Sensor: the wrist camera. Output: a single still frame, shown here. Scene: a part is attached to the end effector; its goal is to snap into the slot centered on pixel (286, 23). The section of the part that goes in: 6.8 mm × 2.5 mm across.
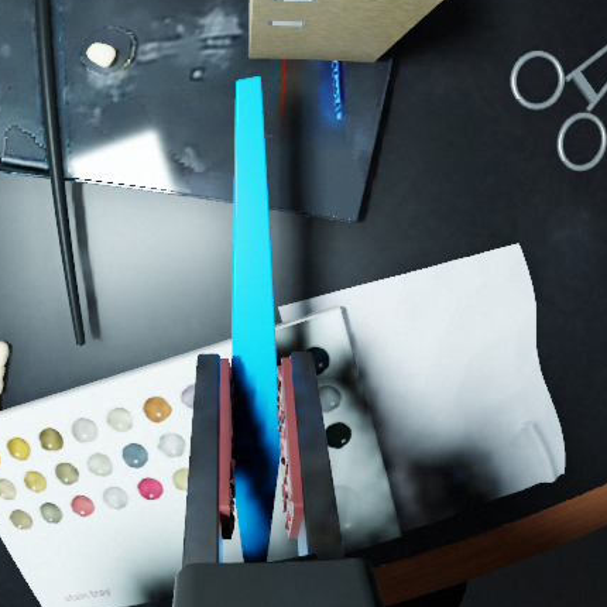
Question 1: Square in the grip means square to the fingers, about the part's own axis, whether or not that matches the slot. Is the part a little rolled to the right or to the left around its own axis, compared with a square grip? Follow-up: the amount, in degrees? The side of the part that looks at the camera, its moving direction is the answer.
Left, 0.2°
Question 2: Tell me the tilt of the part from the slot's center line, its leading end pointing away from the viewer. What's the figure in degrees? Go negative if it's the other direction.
0.5
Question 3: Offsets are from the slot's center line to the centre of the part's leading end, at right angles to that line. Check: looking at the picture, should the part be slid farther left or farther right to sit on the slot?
Farther right
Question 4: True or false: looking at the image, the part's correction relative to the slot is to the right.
True
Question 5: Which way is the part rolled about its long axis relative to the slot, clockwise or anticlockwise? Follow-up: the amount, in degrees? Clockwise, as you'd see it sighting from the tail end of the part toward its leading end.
Clockwise, 0.5°
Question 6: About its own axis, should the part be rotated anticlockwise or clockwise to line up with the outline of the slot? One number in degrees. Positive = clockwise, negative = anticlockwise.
-0.5
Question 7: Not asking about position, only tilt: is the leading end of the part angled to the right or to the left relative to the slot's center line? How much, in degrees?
Left, 1.2°
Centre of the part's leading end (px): [248, 77]
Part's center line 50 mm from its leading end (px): [252, 282]
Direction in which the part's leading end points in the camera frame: [-0.02, -0.98, -0.22]
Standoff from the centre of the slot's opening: 13.3 mm
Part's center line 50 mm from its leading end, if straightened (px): [248, 282]
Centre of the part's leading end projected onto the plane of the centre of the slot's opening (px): [248, 25]
